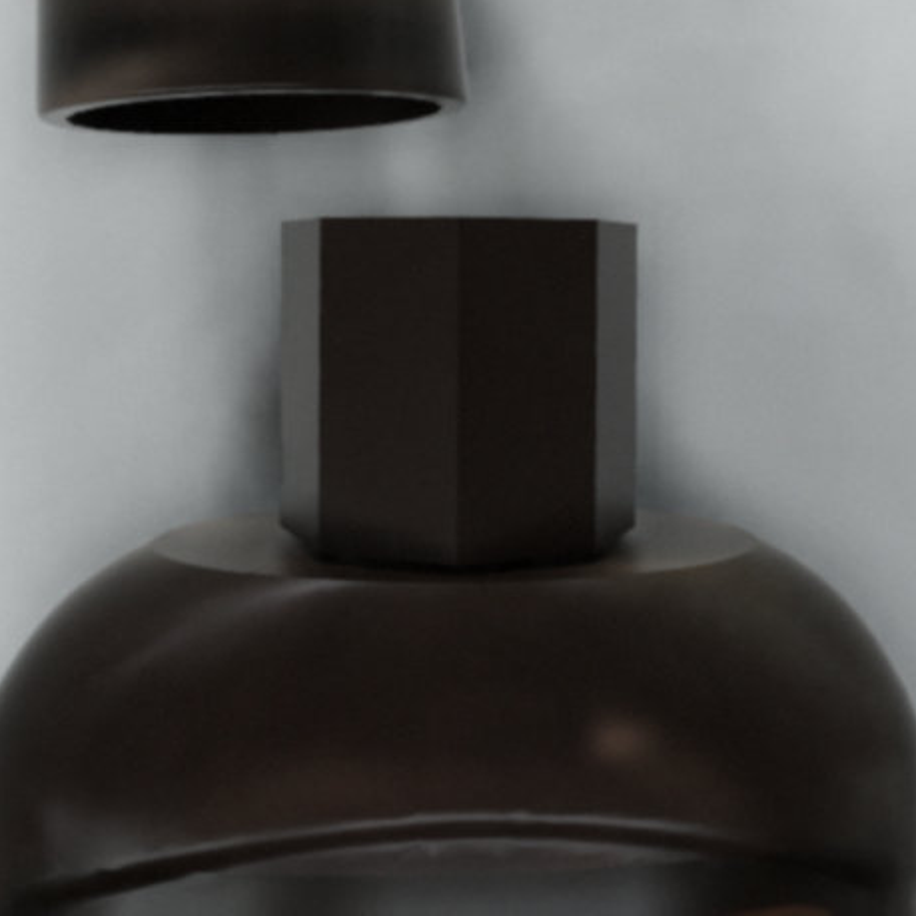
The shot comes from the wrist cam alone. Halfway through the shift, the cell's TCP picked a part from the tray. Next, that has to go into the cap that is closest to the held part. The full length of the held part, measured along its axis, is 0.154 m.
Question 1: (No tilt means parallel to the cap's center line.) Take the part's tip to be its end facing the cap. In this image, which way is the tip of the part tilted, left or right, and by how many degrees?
Right, 3 degrees
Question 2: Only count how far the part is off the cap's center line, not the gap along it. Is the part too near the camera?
Yes
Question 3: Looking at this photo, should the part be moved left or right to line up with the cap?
It should be moved left.
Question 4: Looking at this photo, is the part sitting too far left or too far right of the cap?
It's sitting too far right.
